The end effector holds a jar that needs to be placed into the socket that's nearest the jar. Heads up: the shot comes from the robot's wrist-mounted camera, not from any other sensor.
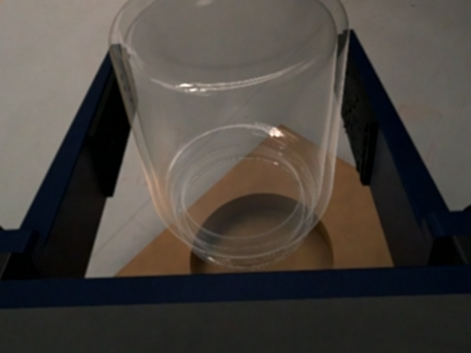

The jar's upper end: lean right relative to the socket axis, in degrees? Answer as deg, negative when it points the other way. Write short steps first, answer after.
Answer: Bottom at [243, 207]
50 mm back along its center line: [237, 130]
If it were straight, that would be at [225, 134]
The difference has a component of 12.4 px right
At about 2.63 px/mm, that's 12.4 / 2.63 = 4.7 mm
Its upper end leans asin(4.7 / 50) = 5° that way, so its bottom points left
Answer: 5
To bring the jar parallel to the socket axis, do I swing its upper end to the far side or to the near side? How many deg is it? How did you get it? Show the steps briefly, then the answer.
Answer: If it were straight, the jar would be seen about 34° from end-on
It's seen about 35° from end-on
Its upper end leans 35 - 34 = 1° to the far side, so its bottom points to the near side
Answer: near side, 1°
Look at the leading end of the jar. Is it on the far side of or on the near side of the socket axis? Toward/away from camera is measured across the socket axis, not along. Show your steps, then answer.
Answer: Bottom at [243, 207], socket at [260, 253]
Gap along the axis ≈ 19.7 mm
Pushed straight in, it lands at [249, 231]
Its miss has a component of 24.5 px to the far side
Scale that way ≈ 1.96 px/mm
Offset = 24.5 / 1.96 = 12.5 mm
Answer: far side
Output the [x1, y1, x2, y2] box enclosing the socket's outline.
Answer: [190, 193, 333, 328]
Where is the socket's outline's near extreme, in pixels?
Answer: [278, 326]
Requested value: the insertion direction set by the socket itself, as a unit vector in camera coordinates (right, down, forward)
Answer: [0.16, 0.73, 0.67]
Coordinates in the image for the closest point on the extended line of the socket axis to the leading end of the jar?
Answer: [254, 230]
